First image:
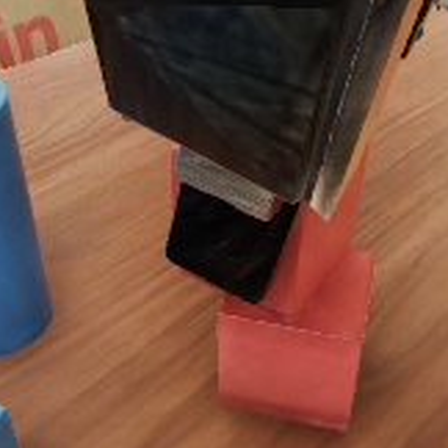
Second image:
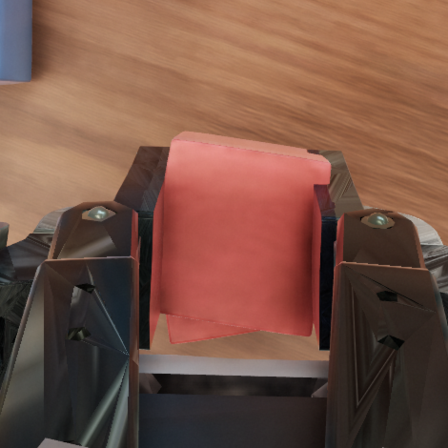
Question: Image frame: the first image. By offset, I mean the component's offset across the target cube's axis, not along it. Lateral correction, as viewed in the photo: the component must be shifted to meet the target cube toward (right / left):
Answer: Right

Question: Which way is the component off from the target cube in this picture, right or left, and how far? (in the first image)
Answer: Left, 8.3 mm

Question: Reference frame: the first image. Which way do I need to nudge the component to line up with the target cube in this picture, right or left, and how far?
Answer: Right, 8.3 mm

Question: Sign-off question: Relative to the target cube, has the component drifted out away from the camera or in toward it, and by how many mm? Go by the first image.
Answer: Out away from the camera, 5.3 mm

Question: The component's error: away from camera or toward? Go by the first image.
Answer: Away from the camera.

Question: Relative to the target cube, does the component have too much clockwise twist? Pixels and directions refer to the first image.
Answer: Yes.

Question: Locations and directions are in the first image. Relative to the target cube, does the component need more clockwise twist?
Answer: No.

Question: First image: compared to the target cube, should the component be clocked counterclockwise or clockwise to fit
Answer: counterclockwise
